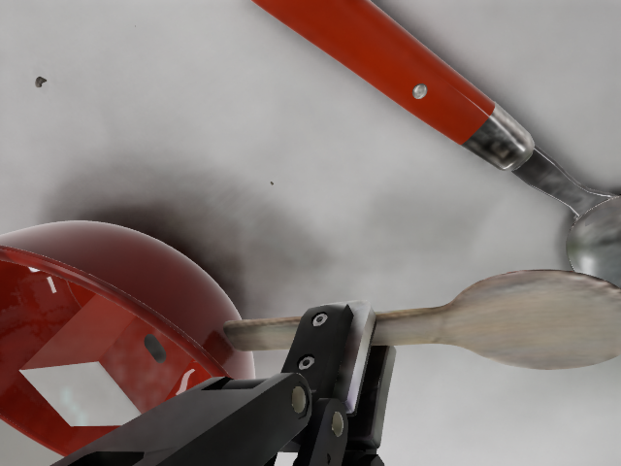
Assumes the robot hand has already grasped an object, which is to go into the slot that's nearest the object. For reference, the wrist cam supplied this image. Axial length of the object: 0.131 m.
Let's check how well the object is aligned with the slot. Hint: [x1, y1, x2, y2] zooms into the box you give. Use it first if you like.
[90, 190, 350, 450]
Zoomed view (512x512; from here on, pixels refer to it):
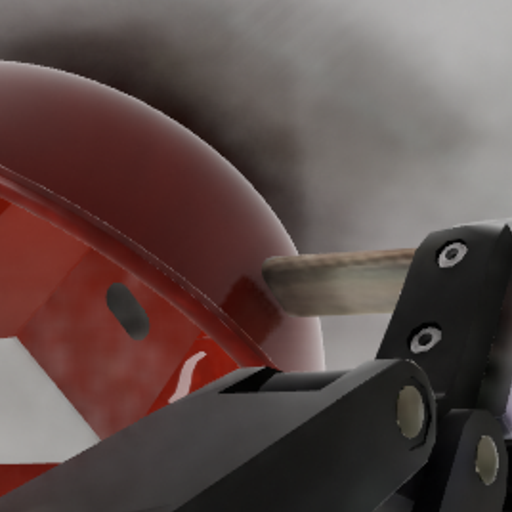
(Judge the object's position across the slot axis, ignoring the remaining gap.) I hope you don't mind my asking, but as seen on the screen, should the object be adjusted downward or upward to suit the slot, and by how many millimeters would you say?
Downward, 1.0 mm
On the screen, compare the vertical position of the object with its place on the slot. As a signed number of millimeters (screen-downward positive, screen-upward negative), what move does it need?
+1.0 mm
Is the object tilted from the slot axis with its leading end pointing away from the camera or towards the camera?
away
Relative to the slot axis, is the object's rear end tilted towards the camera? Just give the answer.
yes
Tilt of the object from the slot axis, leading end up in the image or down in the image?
up
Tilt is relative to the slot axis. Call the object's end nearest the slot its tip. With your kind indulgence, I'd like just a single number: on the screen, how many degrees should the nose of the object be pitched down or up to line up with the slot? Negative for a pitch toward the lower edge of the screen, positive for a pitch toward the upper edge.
-3°
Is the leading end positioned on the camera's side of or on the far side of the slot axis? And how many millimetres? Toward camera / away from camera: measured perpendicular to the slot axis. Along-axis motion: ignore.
3.4 mm to the camera's side
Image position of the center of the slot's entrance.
(128, 311)
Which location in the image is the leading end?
(278, 287)
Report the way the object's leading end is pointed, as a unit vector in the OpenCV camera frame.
[-0.83, 0.15, 0.54]
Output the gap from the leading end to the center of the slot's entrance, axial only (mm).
44.5
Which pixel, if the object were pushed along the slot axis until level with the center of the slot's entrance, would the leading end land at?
(116, 308)
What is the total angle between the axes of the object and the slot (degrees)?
5
